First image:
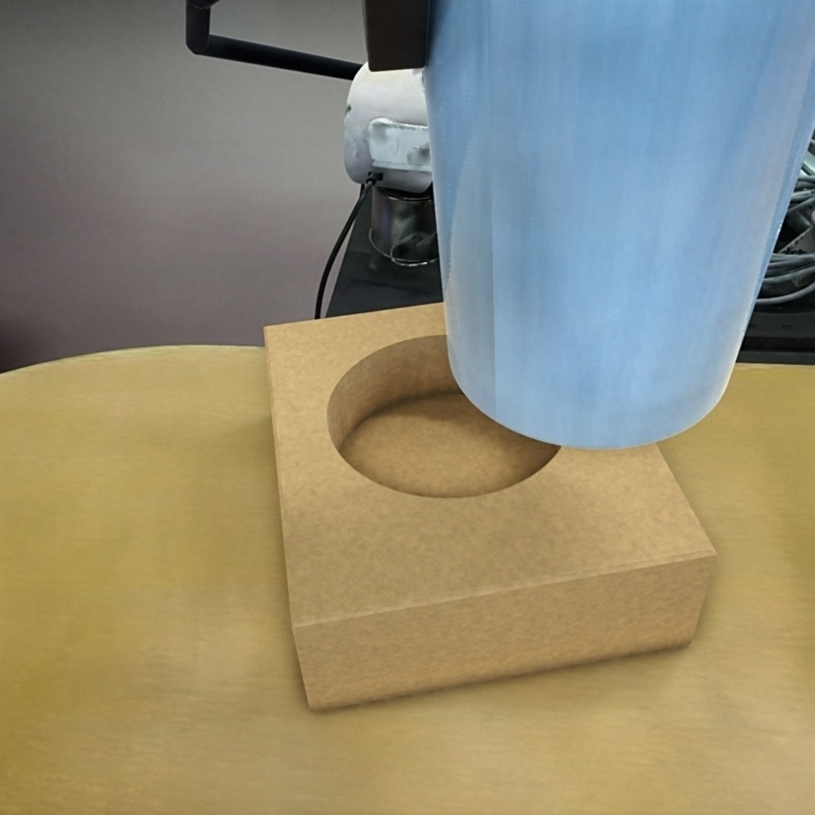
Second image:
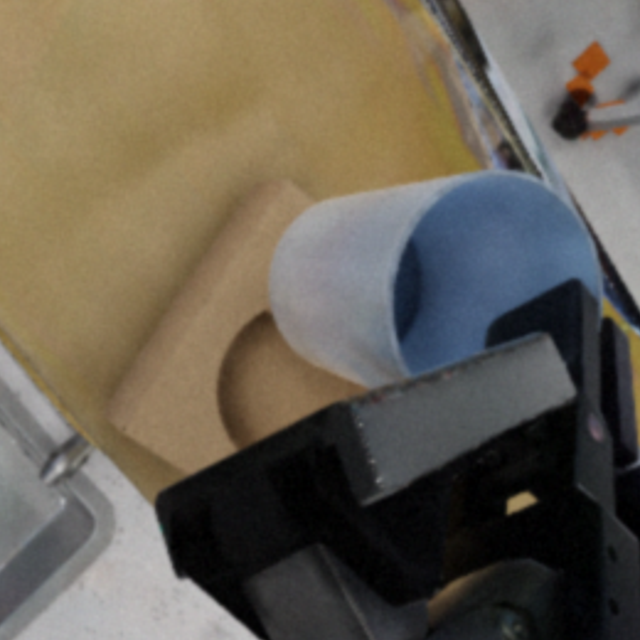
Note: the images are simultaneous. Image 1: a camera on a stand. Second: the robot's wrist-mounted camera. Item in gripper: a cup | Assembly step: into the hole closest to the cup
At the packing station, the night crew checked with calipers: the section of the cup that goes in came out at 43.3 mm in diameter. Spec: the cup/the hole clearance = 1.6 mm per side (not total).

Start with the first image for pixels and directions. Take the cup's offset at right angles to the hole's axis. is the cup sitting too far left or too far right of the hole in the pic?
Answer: too far right
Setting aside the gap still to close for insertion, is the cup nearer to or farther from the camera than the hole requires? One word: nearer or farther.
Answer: nearer
